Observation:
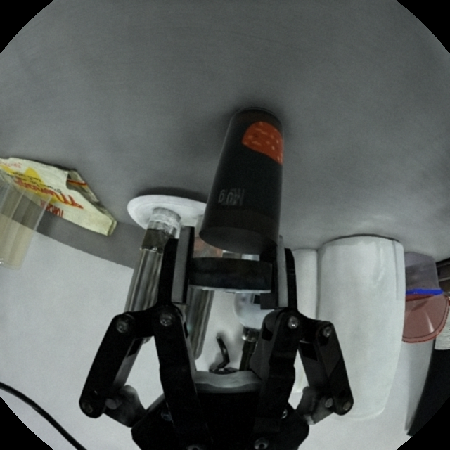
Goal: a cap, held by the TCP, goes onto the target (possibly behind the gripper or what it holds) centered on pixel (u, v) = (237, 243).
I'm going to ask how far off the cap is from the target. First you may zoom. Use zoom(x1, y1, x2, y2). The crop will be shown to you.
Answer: zoom(160, 160, 300, 300)
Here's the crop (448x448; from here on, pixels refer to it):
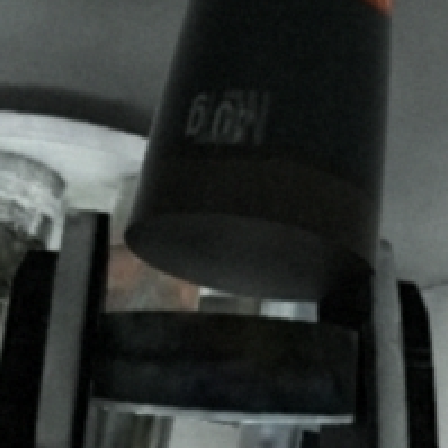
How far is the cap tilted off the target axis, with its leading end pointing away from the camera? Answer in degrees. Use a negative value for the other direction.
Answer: -5
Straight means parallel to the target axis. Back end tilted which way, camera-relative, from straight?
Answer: Away from the camera.
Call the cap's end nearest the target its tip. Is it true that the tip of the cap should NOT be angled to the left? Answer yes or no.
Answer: yes
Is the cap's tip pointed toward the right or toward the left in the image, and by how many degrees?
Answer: Toward the left, 7°
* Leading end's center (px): (224, 330)
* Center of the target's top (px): (247, 265)
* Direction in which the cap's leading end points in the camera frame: [0.07, -0.95, 0.30]
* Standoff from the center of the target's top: 11 mm
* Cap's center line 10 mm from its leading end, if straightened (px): (211, 394)
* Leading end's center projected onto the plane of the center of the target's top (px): (237, 263)
